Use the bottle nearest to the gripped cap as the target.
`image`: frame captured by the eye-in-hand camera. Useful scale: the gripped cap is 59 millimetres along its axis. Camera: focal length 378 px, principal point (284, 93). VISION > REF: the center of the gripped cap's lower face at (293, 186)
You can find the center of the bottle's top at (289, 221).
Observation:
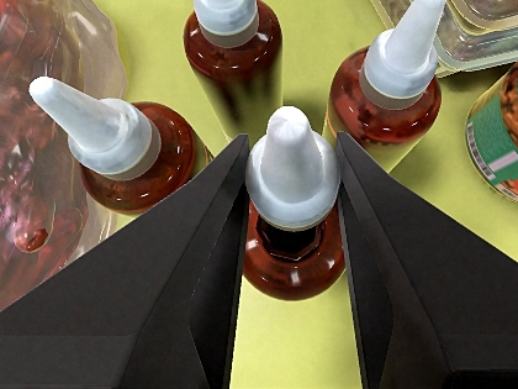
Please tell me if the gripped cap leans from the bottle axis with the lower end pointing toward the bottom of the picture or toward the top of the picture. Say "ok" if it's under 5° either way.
ok
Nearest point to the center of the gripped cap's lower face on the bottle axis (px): (289, 219)
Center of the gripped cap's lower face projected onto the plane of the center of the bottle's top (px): (293, 189)
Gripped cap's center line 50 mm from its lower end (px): (290, 136)

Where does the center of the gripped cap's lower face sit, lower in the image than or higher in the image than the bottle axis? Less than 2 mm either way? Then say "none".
Higher

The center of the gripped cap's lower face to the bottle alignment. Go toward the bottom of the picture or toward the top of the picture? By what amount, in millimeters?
Down, 10.4 mm
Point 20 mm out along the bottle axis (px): (288, 213)
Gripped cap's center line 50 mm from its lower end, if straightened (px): (290, 137)

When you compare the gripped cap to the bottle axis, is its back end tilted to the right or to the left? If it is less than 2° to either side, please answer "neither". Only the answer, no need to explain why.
neither
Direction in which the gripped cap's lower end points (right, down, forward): [0.03, 0.42, 0.91]
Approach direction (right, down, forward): [0.04, 0.42, 0.91]
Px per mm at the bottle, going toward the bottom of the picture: 3.2
